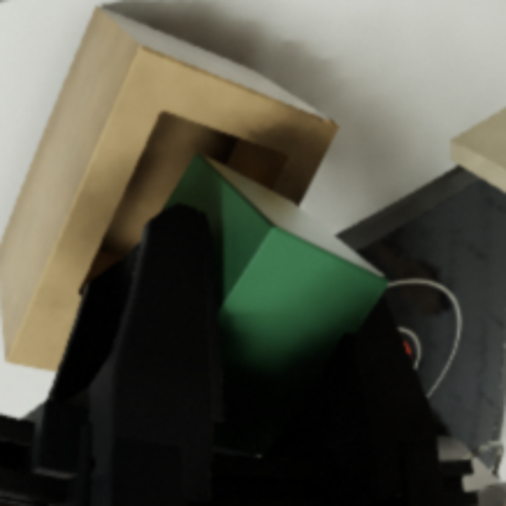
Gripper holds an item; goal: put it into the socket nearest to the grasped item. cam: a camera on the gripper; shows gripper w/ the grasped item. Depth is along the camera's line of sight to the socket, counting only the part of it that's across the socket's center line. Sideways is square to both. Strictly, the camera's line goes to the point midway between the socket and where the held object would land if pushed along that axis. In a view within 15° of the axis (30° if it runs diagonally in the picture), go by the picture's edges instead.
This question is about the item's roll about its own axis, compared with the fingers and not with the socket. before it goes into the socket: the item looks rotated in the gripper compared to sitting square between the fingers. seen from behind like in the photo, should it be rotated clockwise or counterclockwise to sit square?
counterclockwise
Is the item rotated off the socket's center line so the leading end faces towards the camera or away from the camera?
Away
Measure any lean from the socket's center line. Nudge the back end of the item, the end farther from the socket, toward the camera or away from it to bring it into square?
Away from it
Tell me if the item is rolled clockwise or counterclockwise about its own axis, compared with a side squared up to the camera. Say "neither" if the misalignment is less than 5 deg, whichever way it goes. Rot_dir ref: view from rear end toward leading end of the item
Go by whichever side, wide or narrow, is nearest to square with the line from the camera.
Counterclockwise
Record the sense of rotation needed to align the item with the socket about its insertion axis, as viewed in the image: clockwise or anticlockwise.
anticlockwise
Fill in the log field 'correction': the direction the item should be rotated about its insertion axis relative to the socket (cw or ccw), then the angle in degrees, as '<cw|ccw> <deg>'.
ccw 8
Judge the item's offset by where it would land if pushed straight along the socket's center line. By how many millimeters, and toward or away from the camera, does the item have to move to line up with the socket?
5 mm toward the camera.
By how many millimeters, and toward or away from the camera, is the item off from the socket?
5 mm away from the camera.
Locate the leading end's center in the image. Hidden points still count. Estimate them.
[198, 255]
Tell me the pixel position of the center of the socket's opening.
[184, 227]
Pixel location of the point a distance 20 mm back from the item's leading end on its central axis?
[231, 303]
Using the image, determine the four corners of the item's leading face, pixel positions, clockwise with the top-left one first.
[195, 150], [293, 202], [200, 345], [100, 307]
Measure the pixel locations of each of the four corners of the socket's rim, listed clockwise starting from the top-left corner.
[161, 109], [289, 155], [202, 320], [77, 295]
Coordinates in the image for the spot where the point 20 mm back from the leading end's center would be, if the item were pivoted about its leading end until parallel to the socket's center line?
[235, 312]
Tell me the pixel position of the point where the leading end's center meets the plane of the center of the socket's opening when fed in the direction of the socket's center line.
[191, 244]
